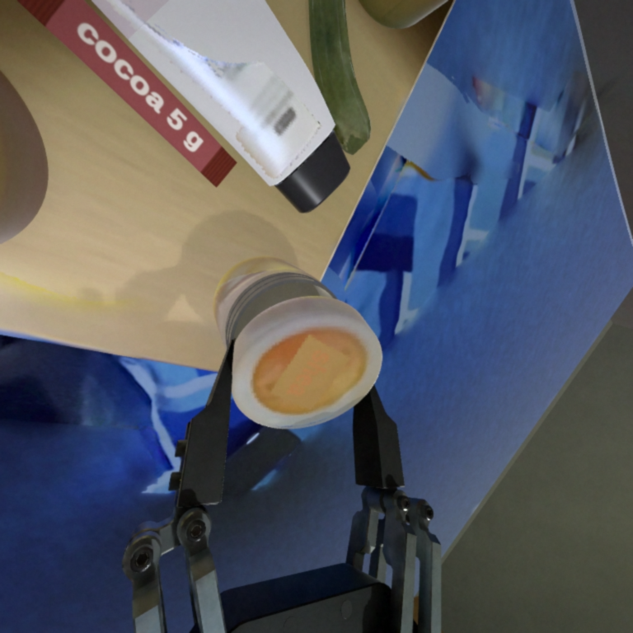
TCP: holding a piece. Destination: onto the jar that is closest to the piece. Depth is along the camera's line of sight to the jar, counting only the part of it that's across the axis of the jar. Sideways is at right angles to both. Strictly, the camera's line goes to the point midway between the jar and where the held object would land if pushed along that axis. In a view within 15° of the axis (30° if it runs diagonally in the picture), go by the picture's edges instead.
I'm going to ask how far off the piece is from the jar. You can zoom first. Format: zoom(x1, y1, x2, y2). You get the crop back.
zoom(160, 230, 430, 500)
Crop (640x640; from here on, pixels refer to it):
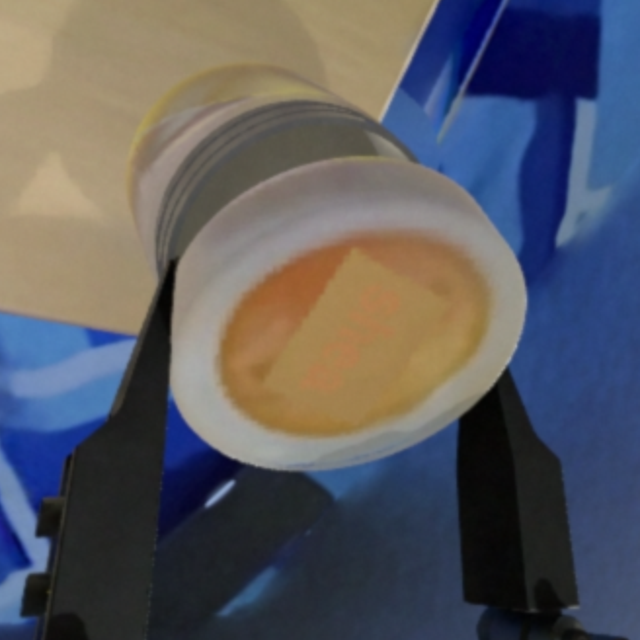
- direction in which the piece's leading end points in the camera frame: [-0.27, -0.54, 0.80]
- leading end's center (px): [341, 301]
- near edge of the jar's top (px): [227, 150]
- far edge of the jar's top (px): [381, 338]
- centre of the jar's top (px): [314, 256]
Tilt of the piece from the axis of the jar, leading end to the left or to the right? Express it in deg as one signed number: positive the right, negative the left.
13.6
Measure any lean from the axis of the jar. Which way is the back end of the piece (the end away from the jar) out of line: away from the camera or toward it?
Away from the camera
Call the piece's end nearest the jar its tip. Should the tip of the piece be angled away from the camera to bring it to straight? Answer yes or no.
yes
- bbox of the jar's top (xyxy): [166, 117, 437, 378]
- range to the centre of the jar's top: 13.9 cm
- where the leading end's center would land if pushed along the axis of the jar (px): [324, 280]
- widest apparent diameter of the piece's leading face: 338 px
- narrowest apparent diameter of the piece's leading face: 245 px
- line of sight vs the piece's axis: 44.0°
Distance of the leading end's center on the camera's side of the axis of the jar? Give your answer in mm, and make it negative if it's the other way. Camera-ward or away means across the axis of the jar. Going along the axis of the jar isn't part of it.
-7
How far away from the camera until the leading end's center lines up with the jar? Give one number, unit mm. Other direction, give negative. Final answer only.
-7
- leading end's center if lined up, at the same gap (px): [331, 276]
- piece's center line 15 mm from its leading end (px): [359, 353]
